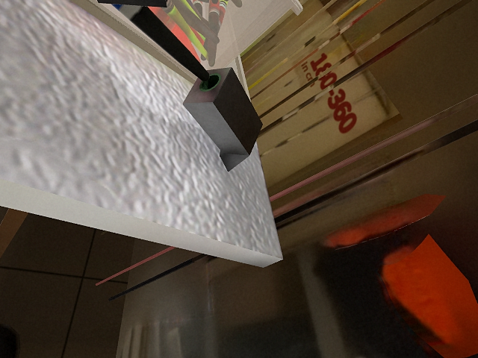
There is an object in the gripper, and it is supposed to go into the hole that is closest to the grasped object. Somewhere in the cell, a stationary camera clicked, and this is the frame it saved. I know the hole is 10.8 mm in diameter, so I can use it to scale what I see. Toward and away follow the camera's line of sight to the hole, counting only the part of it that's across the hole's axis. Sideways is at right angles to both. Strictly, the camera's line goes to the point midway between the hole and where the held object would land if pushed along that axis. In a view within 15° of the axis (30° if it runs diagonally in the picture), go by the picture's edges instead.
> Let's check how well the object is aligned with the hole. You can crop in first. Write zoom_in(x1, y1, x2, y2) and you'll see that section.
zoom_in(150, 0, 250, 100)
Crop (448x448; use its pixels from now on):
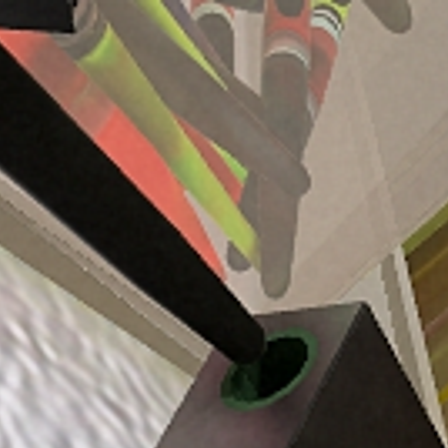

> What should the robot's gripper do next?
Tilt the object's back end 13° right and 9° to the near side, pivoting on its leading end. Shift the object 3 mm to the near side. Then slide it straight in.
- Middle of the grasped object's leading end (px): [257, 354]
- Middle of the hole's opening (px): [268, 369]
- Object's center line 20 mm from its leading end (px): [122, 226]
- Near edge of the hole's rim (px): [282, 389]
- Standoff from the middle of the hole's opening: 1 mm
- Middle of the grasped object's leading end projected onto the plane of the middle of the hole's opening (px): [260, 359]
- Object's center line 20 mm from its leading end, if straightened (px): [159, 204]
